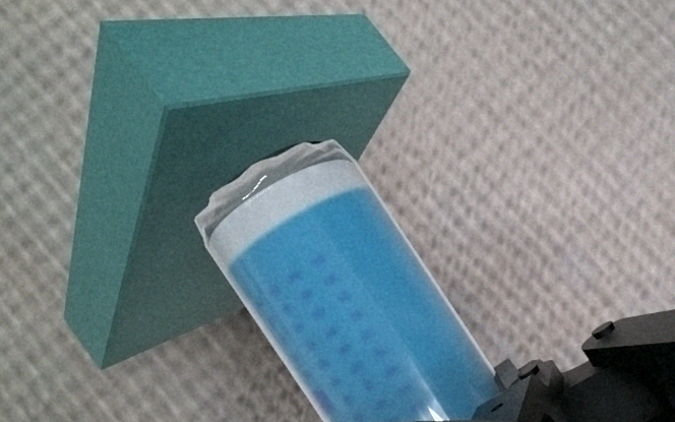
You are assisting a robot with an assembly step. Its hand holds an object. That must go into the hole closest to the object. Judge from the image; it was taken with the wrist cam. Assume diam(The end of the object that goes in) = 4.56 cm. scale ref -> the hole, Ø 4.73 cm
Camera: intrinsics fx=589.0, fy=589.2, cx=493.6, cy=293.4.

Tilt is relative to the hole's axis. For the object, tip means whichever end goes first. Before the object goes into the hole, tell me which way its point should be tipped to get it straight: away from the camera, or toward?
Away
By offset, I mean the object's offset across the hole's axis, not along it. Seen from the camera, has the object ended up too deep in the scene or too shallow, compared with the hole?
Too shallow
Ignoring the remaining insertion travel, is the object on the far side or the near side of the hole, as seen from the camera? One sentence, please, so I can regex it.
It is on the near side.
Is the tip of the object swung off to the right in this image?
Yes.
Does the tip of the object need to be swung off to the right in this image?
No.
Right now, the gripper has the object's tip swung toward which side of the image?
Right
